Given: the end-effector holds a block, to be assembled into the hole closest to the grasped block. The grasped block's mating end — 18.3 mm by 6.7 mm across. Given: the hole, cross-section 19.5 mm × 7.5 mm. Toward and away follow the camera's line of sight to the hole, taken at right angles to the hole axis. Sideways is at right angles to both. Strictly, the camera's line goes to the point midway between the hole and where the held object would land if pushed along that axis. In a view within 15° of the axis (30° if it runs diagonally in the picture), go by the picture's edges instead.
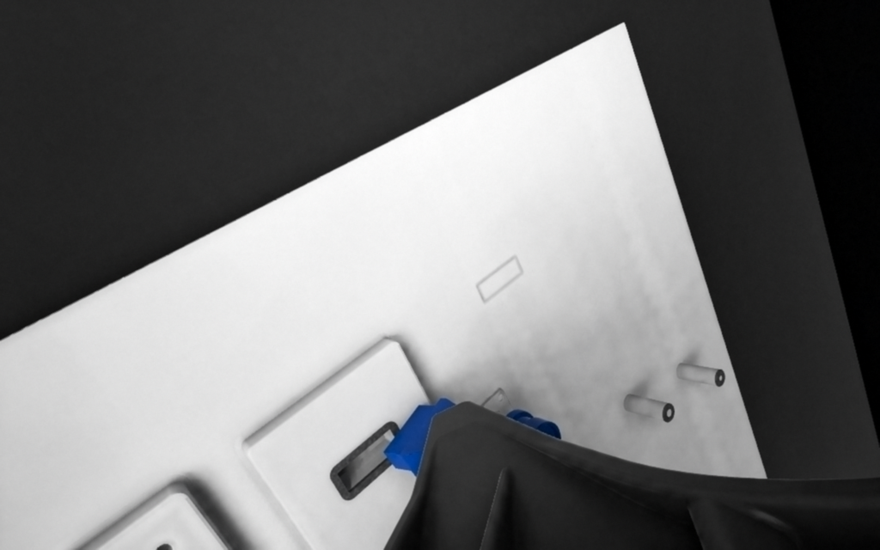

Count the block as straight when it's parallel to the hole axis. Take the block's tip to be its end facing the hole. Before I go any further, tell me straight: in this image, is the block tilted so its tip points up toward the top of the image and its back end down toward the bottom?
No

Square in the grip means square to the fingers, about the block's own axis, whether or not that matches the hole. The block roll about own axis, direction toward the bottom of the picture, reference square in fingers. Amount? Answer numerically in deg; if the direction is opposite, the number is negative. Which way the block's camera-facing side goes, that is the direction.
-9.4

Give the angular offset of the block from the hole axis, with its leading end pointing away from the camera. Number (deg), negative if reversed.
-2.5

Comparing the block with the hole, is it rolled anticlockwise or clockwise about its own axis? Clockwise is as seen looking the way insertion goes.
Anticlockwise

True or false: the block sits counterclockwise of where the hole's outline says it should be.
True.

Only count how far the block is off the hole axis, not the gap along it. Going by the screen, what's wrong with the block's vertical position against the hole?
It's high

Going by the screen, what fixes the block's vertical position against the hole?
Bring it lower

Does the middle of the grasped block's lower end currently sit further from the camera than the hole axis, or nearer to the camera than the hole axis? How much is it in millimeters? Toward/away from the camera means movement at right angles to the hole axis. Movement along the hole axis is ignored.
Further, 5.0 mm

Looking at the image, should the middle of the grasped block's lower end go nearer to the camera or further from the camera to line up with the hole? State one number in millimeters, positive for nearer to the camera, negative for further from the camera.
+5.0

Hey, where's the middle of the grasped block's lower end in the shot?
[407, 435]

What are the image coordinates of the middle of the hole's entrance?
[370, 460]

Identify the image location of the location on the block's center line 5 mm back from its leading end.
[419, 436]

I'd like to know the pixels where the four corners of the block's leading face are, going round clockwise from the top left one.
[418, 404], [430, 420], [395, 468], [383, 452]

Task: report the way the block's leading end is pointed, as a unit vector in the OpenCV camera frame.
[-0.69, 0.16, 0.71]

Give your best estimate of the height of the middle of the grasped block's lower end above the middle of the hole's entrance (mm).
2.9 mm

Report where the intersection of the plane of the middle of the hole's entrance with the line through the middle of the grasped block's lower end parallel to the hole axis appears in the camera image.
[402, 433]

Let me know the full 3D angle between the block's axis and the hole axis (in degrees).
14.8°

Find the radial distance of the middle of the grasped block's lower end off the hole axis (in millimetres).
12.1 mm
